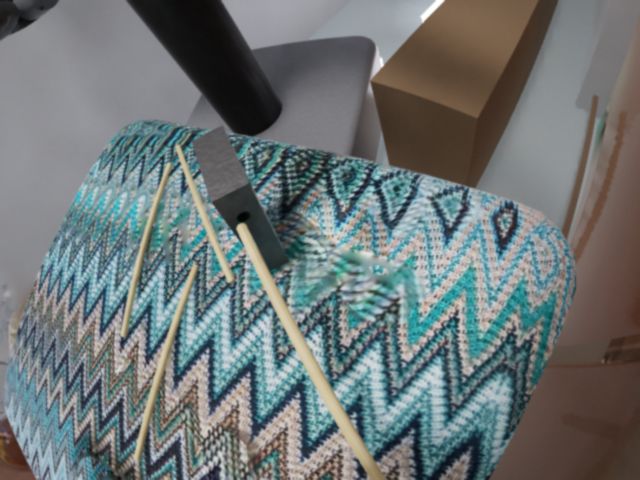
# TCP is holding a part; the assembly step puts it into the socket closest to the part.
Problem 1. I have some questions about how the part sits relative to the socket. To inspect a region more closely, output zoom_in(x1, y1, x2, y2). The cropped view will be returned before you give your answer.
zoom_in(180, 190, 280, 290)
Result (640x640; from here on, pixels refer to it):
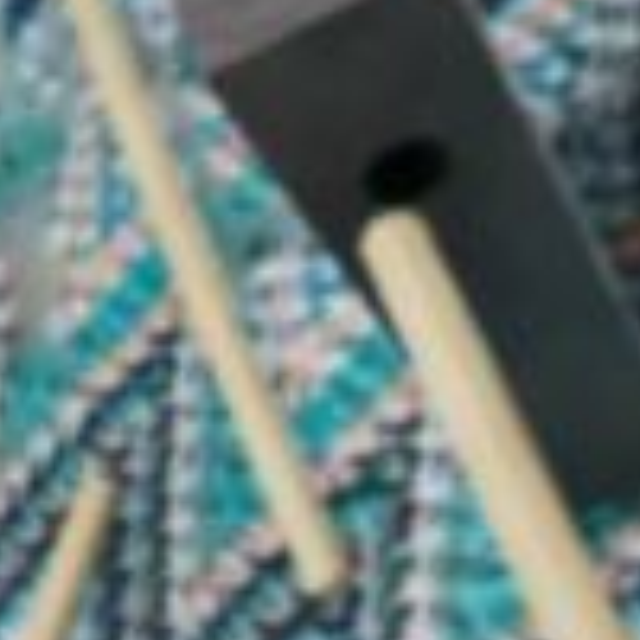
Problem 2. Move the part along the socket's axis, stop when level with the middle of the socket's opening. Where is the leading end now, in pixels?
(366, 174)
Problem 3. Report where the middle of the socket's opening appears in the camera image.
(407, 172)
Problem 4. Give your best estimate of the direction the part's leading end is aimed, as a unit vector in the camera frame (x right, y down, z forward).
[-0.47, -0.83, 0.30]
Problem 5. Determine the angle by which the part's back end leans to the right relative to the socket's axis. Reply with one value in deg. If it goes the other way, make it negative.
+2
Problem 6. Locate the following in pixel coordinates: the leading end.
(387, 225)
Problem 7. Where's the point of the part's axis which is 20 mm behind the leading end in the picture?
(479, 420)
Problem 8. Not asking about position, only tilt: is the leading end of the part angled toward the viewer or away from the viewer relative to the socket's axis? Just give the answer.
toward
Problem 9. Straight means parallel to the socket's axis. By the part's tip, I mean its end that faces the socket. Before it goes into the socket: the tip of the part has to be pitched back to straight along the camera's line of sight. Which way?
Away from the lens
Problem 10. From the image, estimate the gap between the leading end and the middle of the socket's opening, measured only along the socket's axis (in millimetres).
6.1 mm
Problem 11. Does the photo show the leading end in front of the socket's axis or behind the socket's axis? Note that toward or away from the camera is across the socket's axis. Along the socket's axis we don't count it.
in front
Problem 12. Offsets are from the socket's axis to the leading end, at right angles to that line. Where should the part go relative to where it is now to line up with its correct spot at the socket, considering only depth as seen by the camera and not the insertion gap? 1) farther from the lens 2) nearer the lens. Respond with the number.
1
